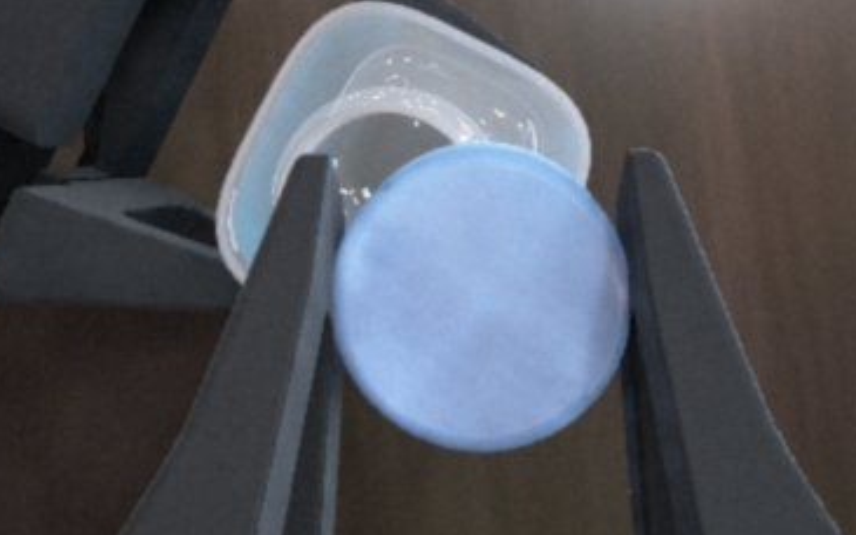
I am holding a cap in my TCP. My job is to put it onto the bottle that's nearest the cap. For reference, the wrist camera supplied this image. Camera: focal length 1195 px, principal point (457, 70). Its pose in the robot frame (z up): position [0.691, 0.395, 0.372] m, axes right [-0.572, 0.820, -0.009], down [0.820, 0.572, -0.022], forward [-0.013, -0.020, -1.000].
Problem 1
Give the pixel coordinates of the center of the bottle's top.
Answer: (379, 215)
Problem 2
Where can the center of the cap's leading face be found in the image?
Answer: (481, 277)
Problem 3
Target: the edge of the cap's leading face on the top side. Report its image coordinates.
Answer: (481, 141)
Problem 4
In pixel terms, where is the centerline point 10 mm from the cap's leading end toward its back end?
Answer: (481, 292)
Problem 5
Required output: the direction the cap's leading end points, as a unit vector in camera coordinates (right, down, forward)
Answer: [0.03, 0.02, 1.00]
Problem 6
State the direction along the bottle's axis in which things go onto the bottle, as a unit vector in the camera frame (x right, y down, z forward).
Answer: [0.01, 0.02, 1.00]
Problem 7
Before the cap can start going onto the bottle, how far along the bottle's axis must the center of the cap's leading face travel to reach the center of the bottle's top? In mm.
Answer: Unclear from nearly end-on: roughly 9 to 25 mm. A look from the side would help.
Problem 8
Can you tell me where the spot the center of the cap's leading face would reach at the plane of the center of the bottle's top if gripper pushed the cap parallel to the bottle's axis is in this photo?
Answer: (480, 262)
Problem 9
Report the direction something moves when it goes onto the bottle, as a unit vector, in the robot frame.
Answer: [0.00, 0.00, -1.00]
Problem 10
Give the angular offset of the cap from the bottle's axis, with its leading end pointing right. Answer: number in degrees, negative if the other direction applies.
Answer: +1
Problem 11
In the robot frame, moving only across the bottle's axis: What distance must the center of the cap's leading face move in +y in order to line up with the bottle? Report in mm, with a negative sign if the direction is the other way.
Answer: -13
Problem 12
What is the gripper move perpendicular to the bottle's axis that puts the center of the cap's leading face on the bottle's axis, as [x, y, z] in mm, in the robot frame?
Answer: [2.4, -13.4, 0.0]
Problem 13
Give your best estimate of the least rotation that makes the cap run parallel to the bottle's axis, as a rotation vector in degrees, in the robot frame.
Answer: [-1, -1, 0]
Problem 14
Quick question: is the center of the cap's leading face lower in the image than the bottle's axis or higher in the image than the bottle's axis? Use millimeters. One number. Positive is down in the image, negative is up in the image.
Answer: +6
